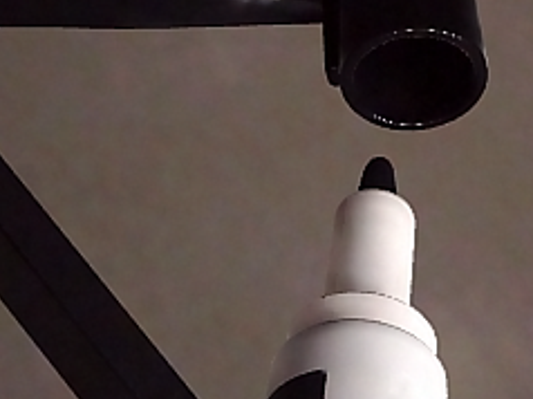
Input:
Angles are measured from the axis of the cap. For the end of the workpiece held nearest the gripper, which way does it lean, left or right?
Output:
left
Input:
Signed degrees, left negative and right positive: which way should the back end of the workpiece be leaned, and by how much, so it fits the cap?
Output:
+6.6°
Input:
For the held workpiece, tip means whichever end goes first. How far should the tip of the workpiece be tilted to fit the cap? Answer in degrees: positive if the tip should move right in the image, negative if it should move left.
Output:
-6.6°
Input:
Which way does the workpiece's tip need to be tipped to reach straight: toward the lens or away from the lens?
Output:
Toward the lens, by 6.8°.
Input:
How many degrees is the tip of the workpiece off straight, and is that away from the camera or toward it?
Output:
6.8°, away from the camera
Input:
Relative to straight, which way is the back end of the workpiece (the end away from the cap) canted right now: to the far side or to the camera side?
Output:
Camera side
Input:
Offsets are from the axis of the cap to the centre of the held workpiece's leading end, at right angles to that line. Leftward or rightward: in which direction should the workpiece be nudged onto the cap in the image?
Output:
Rightward
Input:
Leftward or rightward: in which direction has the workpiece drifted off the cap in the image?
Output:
Leftward
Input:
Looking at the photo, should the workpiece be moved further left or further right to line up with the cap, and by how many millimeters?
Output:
Further right, 3.8 mm
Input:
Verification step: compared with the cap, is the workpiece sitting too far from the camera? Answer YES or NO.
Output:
YES
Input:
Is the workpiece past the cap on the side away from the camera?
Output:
Yes
